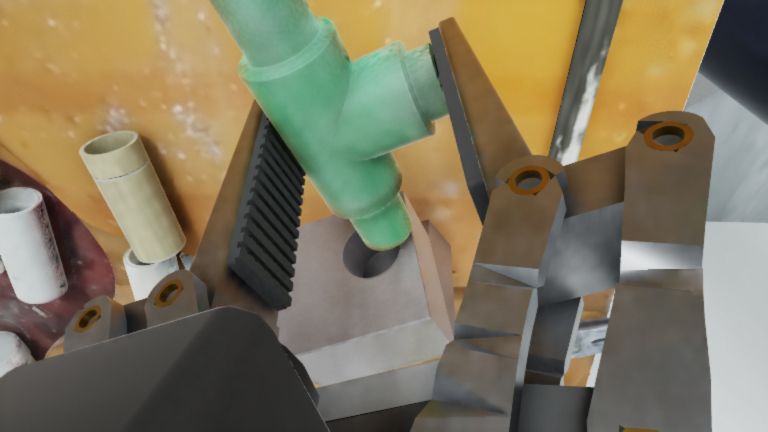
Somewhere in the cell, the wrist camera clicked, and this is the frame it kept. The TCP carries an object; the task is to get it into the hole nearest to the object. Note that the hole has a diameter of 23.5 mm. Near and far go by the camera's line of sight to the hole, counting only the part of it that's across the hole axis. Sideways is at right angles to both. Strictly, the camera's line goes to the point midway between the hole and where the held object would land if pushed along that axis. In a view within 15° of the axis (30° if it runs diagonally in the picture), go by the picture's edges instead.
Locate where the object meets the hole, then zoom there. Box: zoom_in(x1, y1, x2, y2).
zoom_in(260, 80, 510, 330)
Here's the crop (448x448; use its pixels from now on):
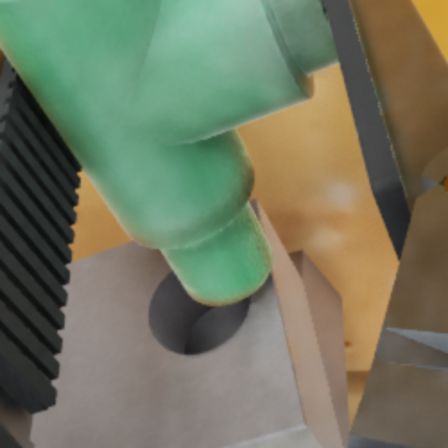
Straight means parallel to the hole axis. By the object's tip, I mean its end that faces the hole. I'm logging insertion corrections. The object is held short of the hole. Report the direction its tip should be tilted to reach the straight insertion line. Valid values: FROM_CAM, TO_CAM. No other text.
FROM_CAM
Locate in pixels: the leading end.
[228, 267]
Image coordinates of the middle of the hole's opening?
[198, 304]
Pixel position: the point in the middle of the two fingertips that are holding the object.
[184, 15]
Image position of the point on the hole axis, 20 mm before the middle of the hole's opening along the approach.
[161, 257]
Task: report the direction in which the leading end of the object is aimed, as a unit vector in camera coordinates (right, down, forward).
[0.34, 0.60, 0.72]
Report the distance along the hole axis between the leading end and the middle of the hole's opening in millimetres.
5 mm
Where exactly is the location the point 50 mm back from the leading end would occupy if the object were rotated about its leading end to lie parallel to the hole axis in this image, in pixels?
[125, 116]
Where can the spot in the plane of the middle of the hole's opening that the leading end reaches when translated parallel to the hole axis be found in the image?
[236, 280]
